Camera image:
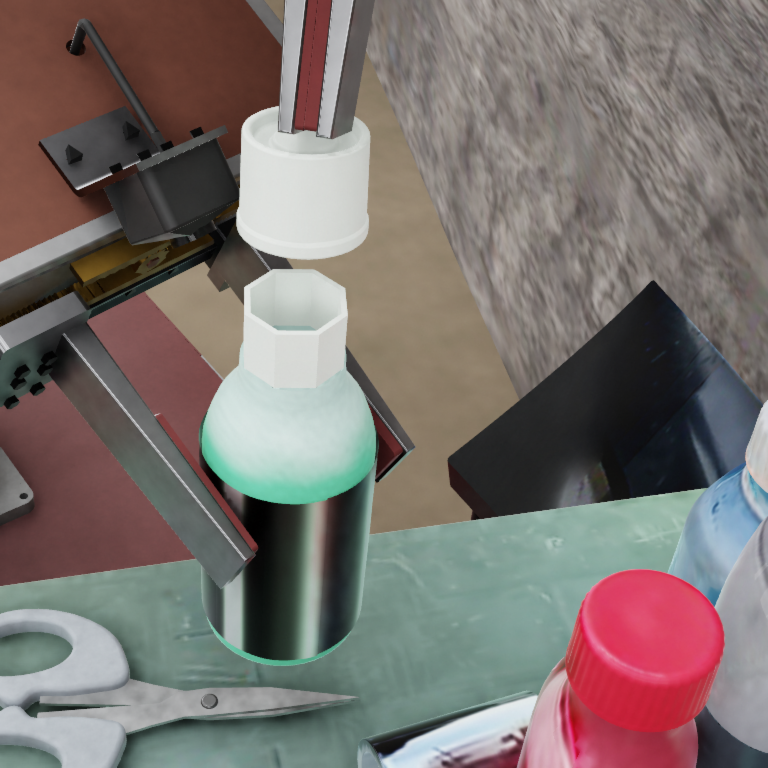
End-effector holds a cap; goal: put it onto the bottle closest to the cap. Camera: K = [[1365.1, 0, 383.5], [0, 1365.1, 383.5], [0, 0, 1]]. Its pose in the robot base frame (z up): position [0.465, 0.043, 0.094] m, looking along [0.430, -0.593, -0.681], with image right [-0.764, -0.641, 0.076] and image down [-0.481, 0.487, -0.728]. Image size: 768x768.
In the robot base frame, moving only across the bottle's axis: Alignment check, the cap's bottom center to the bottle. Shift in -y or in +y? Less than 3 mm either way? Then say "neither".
+y
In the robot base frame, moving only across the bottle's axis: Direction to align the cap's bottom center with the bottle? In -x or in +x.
-x
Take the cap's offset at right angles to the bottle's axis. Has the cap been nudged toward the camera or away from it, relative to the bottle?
Away from it
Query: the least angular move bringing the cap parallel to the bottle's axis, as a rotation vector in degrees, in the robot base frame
[-6, -6, 0]
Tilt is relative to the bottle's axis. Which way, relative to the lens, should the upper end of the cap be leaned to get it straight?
Toward the lens
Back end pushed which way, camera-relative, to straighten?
Toward the camera.
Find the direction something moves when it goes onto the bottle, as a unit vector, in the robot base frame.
[0.00, 0.00, -1.00]
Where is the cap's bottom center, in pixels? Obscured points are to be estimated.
[302, 230]
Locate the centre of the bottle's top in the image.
[295, 300]
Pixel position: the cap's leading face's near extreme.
[301, 263]
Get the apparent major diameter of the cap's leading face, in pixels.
132 px
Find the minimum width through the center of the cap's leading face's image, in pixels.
63 px
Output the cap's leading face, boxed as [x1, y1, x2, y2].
[236, 200, 367, 263]
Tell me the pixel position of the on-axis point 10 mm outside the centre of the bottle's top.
[296, 267]
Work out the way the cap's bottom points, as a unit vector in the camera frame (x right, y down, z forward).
[-0.07, 0.82, 0.57]
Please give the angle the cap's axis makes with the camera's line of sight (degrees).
61.7°
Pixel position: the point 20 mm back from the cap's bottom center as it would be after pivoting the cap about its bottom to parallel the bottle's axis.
[305, 160]
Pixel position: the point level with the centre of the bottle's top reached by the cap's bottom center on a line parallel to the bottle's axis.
[300, 266]
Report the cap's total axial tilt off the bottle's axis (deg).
8.5°
